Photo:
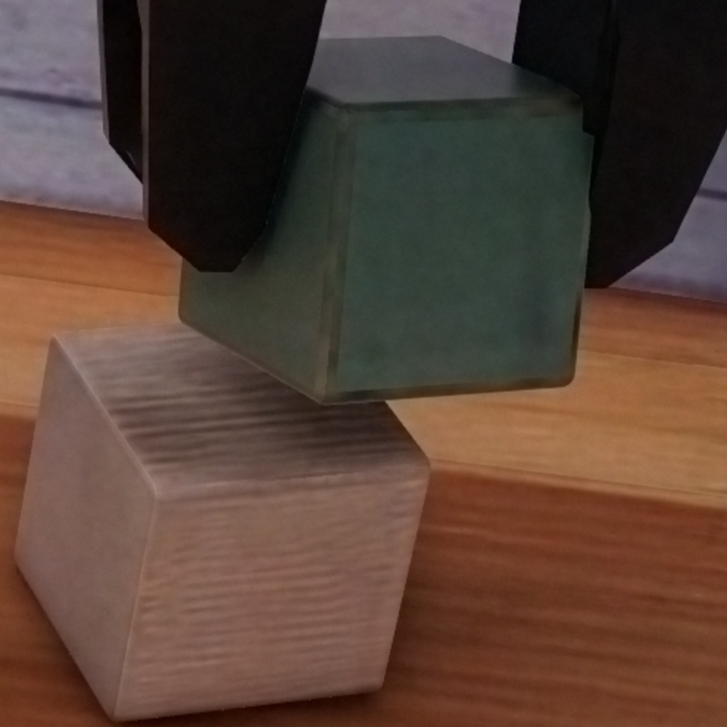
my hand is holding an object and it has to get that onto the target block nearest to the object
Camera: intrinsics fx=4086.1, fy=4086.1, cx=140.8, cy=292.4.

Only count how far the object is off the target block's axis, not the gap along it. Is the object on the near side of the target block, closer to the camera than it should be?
Yes
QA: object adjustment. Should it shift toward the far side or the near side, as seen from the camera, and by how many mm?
Far side, 4 mm
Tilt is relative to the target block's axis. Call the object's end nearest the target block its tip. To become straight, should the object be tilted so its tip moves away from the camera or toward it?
It should be tilted so its tip moves away from the camera.
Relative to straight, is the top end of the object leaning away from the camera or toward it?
It leans 15 degrees away from the camera.
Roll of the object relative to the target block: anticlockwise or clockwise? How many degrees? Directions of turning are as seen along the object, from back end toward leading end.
anticlockwise, 4 deg
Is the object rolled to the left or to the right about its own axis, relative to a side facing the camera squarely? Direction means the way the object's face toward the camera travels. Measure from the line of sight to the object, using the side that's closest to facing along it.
right
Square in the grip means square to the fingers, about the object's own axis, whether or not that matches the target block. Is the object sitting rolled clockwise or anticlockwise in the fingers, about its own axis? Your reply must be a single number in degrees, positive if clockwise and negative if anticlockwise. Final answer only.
-12
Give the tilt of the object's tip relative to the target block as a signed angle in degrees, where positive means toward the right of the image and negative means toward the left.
+6°
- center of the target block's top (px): (240, 393)
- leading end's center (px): (372, 356)
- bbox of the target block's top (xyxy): [47, 305, 438, 489]
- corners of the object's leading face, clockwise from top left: (171, 323), (420, 308), (579, 390), (320, 410)
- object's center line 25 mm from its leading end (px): (396, 108)
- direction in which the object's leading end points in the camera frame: [-0.08, 0.96, 0.26]
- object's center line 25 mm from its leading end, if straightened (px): (419, 134)
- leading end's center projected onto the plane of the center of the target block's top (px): (355, 436)
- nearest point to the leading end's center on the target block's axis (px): (255, 313)
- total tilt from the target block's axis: 16 deg
